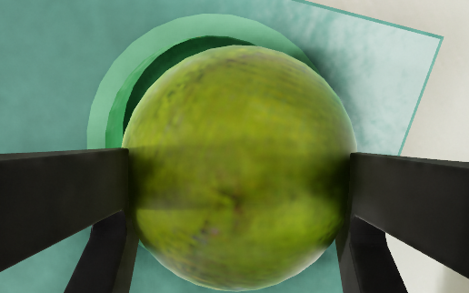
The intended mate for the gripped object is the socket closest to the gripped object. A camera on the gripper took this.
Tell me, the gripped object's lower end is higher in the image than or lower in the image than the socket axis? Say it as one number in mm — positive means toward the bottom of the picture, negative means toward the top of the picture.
+1.1
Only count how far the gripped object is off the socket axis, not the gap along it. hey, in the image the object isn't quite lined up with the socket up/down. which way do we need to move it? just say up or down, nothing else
up
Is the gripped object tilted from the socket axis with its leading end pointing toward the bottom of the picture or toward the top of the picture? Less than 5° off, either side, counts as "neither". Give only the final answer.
neither
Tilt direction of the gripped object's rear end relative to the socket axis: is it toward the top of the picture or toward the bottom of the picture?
Down
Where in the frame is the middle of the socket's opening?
(209, 150)
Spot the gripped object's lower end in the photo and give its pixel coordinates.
(237, 167)
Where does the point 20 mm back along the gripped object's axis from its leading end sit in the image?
(231, 209)
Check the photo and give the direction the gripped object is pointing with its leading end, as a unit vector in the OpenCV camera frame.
[0.09, -0.31, 0.95]
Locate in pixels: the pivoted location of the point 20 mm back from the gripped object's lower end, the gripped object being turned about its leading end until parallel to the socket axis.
(230, 203)
